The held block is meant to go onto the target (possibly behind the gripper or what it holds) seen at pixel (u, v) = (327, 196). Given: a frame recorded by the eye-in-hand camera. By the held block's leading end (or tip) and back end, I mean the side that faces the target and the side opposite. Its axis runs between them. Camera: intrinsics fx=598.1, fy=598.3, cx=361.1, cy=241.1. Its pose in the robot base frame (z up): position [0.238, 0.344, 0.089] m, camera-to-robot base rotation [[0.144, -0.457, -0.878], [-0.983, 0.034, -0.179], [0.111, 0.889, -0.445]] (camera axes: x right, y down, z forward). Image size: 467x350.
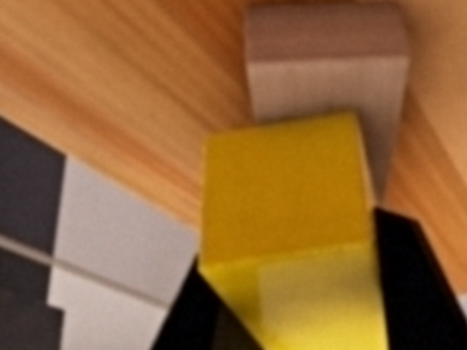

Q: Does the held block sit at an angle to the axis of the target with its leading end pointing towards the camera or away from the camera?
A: Away
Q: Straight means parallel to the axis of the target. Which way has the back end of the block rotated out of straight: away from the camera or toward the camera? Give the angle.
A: Toward the camera, 4°
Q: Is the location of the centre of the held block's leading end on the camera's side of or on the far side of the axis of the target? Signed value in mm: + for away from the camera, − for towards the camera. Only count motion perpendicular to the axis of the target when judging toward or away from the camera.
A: -0.5
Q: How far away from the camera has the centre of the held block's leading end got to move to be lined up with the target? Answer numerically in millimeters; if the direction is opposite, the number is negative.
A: 0.5
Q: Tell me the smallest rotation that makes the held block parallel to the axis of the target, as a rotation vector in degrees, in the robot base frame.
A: [1, -4, 0]
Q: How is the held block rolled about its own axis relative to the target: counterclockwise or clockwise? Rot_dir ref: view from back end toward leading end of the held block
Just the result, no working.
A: Counterclockwise
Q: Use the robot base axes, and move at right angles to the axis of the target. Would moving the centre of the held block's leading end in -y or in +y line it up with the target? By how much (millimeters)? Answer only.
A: 3.8 mm -y
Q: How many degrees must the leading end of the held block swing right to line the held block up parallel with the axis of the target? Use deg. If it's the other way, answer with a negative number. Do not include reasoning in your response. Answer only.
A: -1
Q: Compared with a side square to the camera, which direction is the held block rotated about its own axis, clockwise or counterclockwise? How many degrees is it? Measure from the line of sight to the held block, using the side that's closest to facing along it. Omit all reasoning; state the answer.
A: 10° counterclockwise
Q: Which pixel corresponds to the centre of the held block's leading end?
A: (312, 207)
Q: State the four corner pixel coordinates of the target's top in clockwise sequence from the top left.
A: (243, 64), (413, 58), (373, 269), (277, 277)
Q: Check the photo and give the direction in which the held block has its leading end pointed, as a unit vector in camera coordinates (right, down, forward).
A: [-0.10, -0.86, 0.51]
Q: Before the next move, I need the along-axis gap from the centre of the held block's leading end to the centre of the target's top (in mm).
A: 2.9
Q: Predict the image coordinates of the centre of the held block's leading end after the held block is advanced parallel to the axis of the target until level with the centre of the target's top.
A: (311, 197)
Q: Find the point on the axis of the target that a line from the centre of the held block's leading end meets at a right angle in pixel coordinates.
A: (328, 207)
